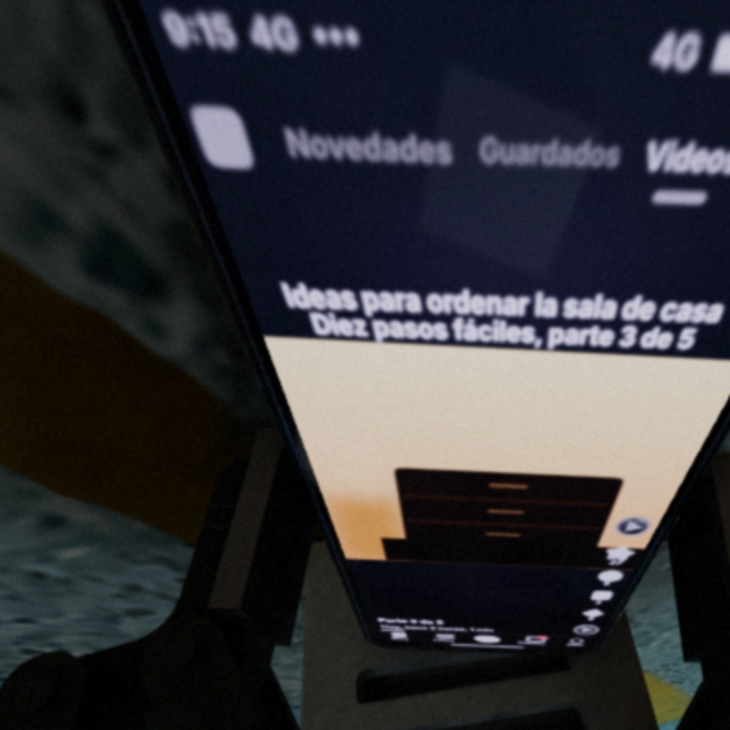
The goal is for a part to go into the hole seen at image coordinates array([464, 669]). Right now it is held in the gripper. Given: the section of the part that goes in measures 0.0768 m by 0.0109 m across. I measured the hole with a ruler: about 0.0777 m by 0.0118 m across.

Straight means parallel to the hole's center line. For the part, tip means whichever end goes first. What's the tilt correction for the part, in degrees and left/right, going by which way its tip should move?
7° right
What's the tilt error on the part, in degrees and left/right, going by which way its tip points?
7° left
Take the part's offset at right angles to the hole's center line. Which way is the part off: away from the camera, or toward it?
away
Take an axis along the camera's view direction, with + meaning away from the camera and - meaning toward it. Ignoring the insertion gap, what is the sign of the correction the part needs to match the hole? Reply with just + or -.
-
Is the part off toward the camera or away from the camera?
away from the camera
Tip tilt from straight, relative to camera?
2° toward the camera.
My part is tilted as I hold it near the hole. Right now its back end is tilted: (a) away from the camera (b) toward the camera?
a
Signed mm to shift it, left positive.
9 mm
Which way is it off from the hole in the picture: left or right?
Right
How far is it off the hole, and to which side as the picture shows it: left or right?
9 mm to the right
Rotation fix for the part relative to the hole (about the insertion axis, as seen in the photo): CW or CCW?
CCW
